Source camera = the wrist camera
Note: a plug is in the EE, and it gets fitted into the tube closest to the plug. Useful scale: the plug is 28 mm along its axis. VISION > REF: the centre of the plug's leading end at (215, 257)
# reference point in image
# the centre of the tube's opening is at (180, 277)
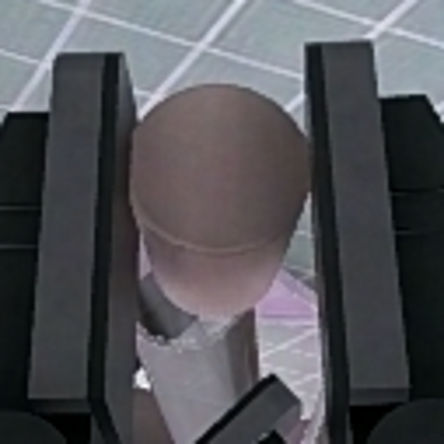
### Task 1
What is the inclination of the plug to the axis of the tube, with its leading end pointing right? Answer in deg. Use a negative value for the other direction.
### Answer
-4
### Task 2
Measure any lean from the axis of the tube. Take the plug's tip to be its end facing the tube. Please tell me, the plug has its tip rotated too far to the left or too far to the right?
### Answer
Too far to the left.
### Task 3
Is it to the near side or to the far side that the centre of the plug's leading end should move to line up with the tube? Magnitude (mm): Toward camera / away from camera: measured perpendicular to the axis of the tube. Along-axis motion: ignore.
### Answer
far side, 4 mm
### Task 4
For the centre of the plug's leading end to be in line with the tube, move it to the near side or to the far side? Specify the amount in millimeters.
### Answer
far side, 4 mm
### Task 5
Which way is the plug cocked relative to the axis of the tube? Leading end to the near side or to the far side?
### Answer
near side
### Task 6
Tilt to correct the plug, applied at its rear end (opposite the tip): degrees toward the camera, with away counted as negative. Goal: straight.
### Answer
3°
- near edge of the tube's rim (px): (193, 338)
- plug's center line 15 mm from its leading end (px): (216, 210)
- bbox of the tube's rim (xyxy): [118, 218, 243, 340]
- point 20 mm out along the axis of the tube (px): (169, 232)
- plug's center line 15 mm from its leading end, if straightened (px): (208, 218)
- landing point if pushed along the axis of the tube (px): (222, 301)
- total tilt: 5°
